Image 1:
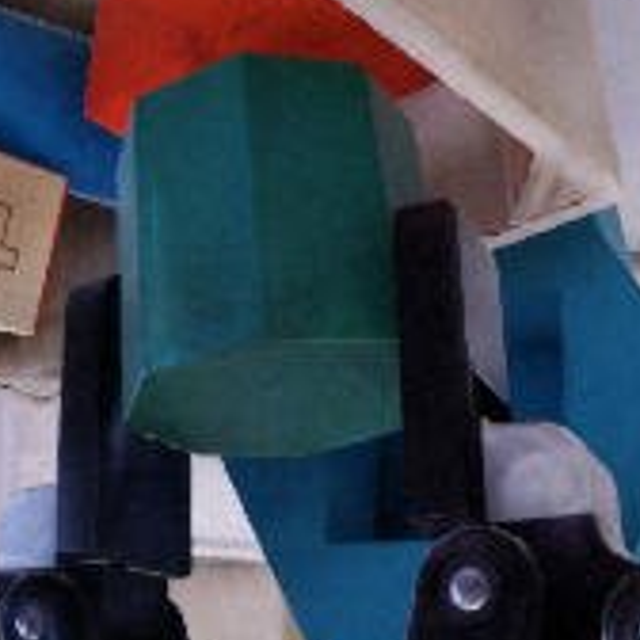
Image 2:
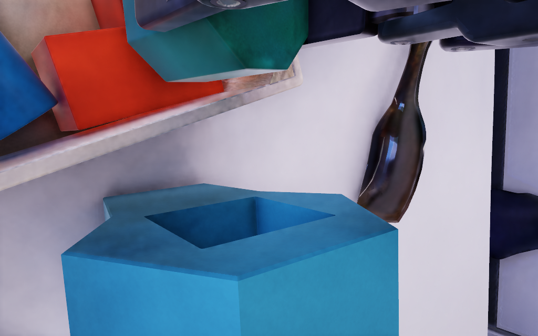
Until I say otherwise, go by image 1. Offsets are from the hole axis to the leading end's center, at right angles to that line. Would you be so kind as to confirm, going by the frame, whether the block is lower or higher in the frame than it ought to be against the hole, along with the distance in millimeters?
Higher, 3 mm

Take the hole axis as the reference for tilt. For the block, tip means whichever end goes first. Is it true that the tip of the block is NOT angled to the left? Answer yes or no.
yes

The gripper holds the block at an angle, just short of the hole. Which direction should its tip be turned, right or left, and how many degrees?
Left, 2 degrees

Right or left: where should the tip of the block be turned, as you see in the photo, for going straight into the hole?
left

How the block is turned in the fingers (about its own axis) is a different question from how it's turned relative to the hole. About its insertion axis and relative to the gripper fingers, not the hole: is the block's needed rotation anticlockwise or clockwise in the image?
clockwise

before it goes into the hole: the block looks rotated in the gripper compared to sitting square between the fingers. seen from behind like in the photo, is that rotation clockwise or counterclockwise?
counterclockwise

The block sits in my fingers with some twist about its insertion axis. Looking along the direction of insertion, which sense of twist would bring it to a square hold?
Clockwise

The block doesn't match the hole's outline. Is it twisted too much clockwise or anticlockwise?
anticlockwise

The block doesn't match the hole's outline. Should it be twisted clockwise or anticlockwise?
clockwise

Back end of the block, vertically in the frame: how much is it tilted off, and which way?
2°, down

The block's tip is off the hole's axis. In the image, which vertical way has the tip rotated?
Up
